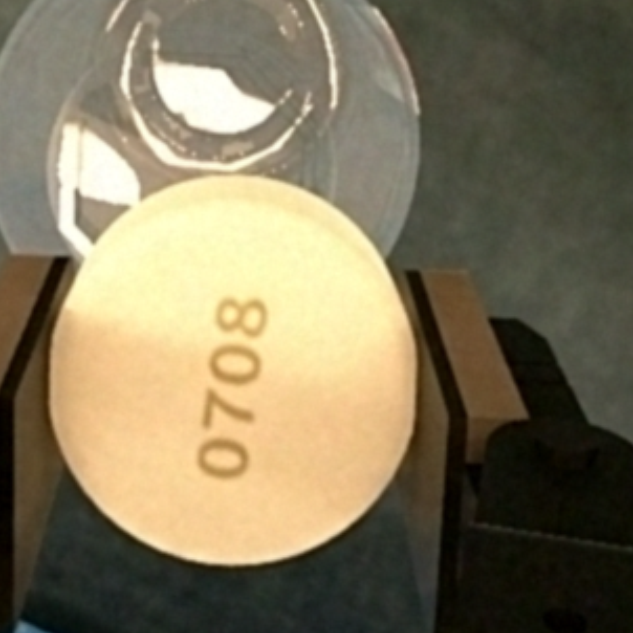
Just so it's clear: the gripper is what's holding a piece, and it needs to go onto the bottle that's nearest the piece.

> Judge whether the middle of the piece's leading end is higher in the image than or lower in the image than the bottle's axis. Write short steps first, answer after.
Leading end at (233, 338), bottle at (188, 183)
Gap along the axis ≈ 7.7 mm
Pushed straight on, it lands at (234, 320)
Its miss has a component of 136.8 px toward the bottom of the picture
Scale that way ≈ 8.85 px/mm
Offset = 136.8 / 8.85 = 15.5 mm
Final answer: lower
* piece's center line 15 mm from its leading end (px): (232, 383)
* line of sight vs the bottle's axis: 9°
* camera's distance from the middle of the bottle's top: 16.2 cm
